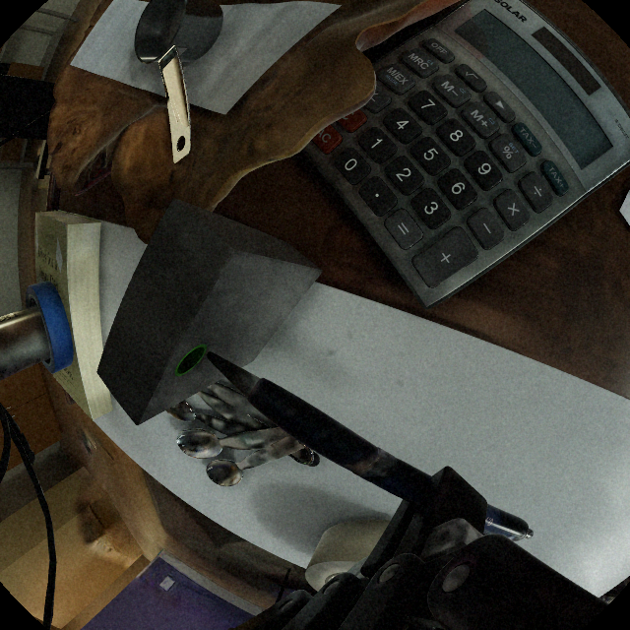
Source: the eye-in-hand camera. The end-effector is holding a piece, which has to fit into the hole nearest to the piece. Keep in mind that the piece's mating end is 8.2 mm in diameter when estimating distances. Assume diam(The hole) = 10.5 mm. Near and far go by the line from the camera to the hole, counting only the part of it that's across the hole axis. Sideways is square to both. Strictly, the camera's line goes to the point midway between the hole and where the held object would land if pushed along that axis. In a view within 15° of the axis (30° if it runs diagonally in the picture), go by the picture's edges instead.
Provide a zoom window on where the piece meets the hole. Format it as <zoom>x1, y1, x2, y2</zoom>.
<zoom>130, 270, 300, 440</zoom>
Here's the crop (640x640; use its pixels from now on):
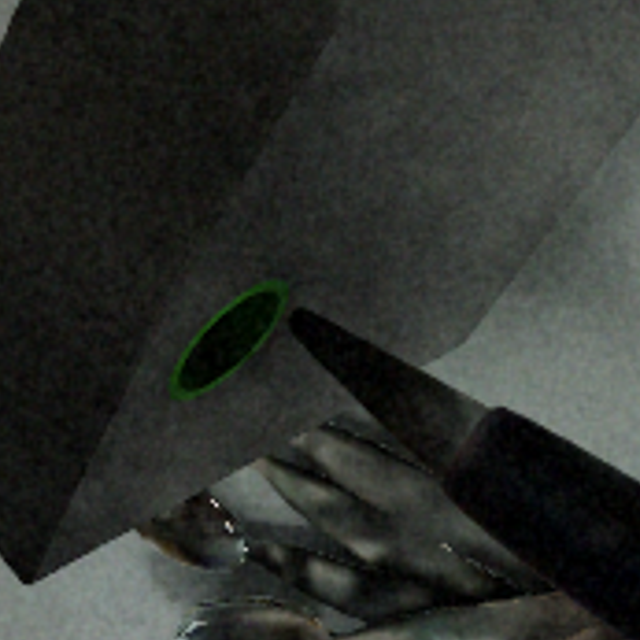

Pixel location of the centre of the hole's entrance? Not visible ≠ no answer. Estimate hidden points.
(230,341)

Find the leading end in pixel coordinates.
(291,314)

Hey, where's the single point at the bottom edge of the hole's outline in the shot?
(182,389)

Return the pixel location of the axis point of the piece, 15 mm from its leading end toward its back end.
(449,434)

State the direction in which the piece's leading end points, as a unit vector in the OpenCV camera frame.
[-0.82, -0.56, 0.05]

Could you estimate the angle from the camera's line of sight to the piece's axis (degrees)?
74°

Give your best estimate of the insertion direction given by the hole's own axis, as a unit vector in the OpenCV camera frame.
[-0.76, -0.64, 0.12]

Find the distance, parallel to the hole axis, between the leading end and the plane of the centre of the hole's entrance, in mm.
2.1 mm

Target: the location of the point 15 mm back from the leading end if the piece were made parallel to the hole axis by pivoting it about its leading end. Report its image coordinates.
(433,453)

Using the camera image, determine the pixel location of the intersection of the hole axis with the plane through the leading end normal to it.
(248,360)

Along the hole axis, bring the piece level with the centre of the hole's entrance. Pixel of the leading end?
(272,295)

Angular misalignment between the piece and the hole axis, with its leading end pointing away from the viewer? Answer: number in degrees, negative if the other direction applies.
-1

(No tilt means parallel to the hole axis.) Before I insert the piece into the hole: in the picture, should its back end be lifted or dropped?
Dropped

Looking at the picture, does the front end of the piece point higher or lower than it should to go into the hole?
lower
